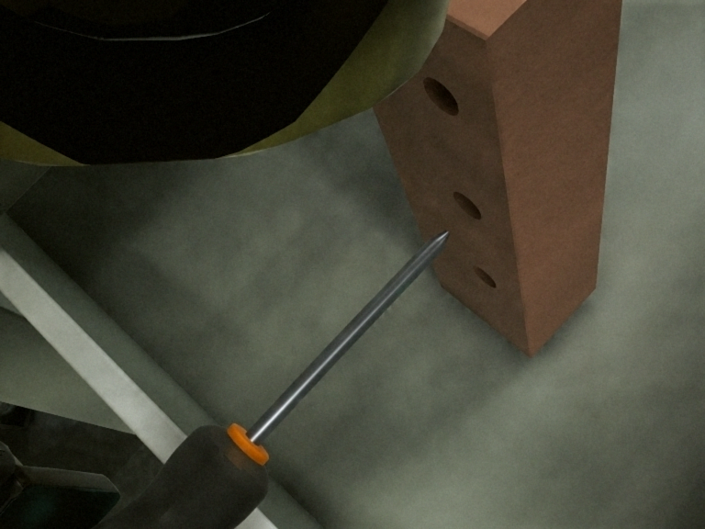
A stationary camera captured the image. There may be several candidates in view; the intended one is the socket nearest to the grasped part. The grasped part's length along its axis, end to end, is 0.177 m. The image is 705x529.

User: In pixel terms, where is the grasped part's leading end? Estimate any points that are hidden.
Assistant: (447, 232)

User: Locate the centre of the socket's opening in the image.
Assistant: (467, 205)

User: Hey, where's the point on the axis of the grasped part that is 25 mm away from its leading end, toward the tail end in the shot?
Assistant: (379, 304)

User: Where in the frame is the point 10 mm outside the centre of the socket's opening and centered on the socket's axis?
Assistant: (439, 233)

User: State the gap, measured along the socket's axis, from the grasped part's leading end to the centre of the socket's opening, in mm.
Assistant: 7.6

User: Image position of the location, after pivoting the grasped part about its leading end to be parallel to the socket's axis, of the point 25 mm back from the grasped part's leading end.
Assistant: (378, 303)

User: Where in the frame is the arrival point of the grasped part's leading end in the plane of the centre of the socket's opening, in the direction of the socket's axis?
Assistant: (468, 211)

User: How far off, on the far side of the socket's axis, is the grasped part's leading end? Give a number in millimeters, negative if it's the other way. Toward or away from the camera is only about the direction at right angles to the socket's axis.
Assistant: 2.7

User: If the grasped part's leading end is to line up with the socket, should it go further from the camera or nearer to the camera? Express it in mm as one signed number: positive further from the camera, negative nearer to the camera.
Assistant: -2.7

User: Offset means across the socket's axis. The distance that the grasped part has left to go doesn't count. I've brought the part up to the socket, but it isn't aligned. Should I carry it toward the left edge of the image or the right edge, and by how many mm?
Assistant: The left edge, 1.2 mm

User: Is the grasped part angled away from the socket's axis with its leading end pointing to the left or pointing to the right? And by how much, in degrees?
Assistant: 1° left
